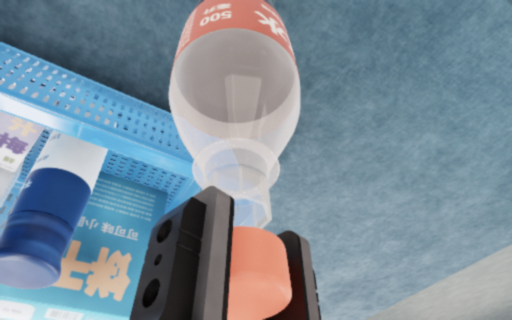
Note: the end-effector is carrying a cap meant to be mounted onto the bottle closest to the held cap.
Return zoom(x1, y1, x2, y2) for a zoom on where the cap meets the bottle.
zoom(150, 110, 350, 310)
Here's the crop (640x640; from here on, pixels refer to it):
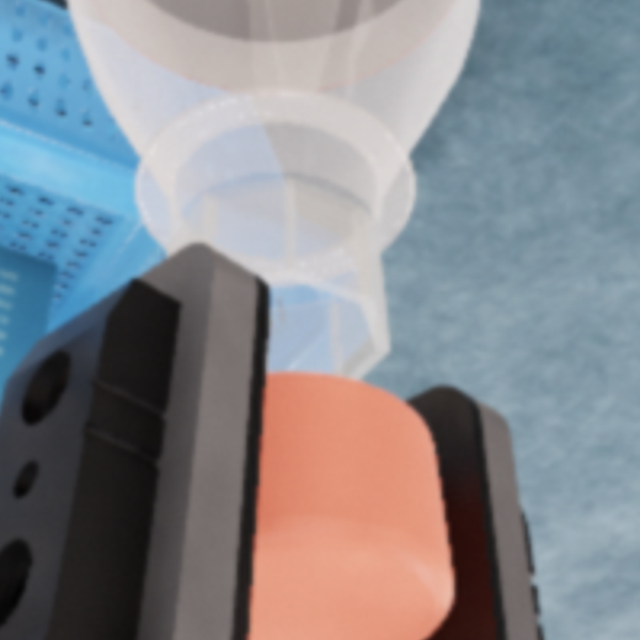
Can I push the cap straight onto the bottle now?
No. Move the cap 1.6 mm toward the camera. Then guide it straight on.
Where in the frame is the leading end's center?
(283, 452)
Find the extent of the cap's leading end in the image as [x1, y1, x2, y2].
[132, 362, 430, 526]
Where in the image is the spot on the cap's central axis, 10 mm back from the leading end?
(287, 548)
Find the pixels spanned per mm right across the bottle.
9.6
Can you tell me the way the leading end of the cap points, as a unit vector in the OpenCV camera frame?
[-0.07, -0.69, 0.72]
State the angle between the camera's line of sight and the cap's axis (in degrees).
58°
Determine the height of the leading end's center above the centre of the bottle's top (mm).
11.7 mm
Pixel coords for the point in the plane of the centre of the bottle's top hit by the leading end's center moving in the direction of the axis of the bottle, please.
(281, 353)
